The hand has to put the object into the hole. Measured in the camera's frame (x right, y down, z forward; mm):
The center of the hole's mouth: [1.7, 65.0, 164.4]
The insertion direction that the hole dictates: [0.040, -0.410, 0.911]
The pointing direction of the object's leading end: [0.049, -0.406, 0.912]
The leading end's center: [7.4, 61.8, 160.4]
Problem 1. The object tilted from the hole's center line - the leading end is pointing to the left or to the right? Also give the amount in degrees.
right, 1°
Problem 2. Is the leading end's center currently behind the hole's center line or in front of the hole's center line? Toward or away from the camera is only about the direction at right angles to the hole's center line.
in front
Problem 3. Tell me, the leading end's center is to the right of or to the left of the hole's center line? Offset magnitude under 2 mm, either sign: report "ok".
right
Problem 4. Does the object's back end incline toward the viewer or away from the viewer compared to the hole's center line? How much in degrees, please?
0°
